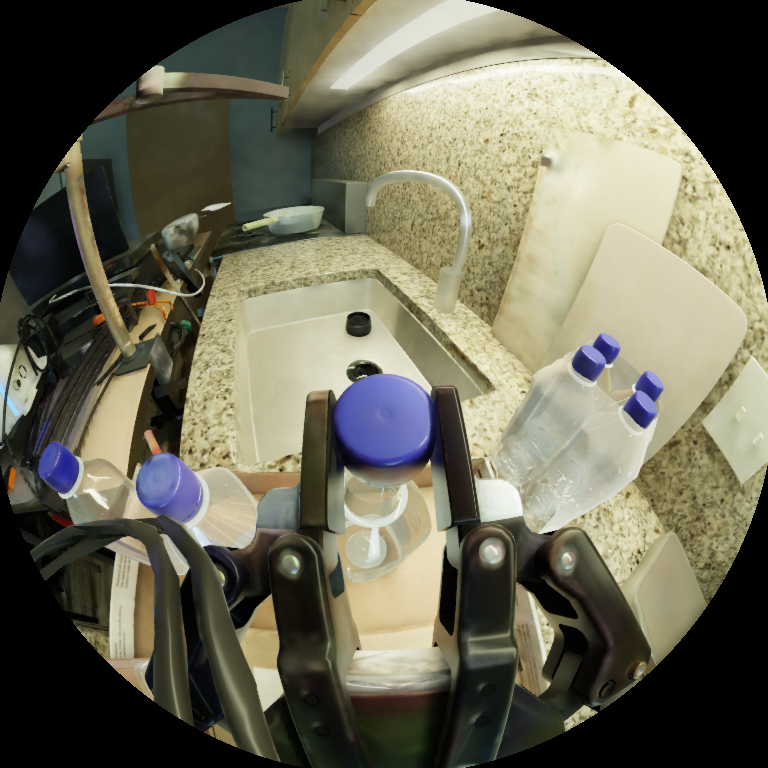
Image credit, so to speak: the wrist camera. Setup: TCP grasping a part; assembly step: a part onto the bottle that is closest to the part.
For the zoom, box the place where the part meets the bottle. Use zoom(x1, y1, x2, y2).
zoom(290, 360, 480, 550)
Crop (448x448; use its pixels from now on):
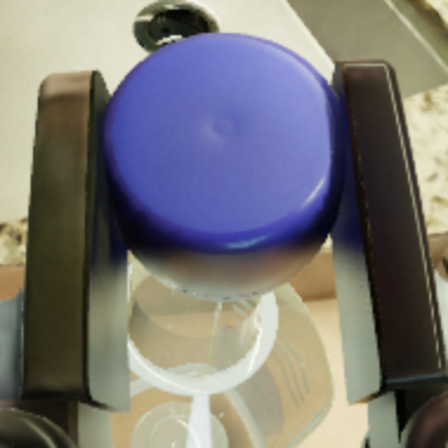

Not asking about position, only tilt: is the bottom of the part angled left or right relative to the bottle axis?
Right

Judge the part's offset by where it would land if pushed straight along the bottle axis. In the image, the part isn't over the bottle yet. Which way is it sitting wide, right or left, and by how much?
Right, 3 mm

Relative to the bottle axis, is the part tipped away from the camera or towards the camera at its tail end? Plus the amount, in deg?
11° towards

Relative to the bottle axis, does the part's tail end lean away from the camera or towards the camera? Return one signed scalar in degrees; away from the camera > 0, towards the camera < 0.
-11
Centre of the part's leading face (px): (225, 200)
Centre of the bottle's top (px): (197, 274)
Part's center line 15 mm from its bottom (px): (224, 153)
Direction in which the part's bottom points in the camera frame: [0.01, 0.57, 0.82]
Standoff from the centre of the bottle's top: 24 mm
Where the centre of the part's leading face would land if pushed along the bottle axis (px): (214, 275)
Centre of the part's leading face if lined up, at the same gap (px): (205, 199)
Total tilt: 11°
